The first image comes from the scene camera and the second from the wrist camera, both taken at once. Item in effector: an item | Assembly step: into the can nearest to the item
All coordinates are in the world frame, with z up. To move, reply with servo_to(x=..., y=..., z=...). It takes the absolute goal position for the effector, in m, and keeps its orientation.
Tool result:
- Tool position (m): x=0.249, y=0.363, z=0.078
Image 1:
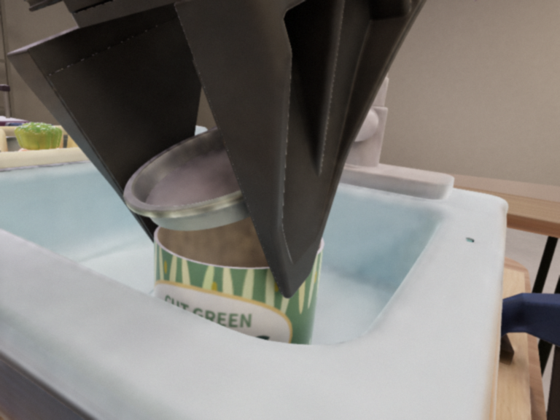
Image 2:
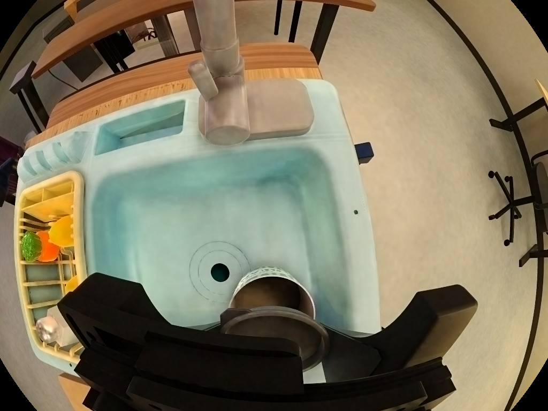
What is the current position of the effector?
x=0.249, y=0.363, z=0.078
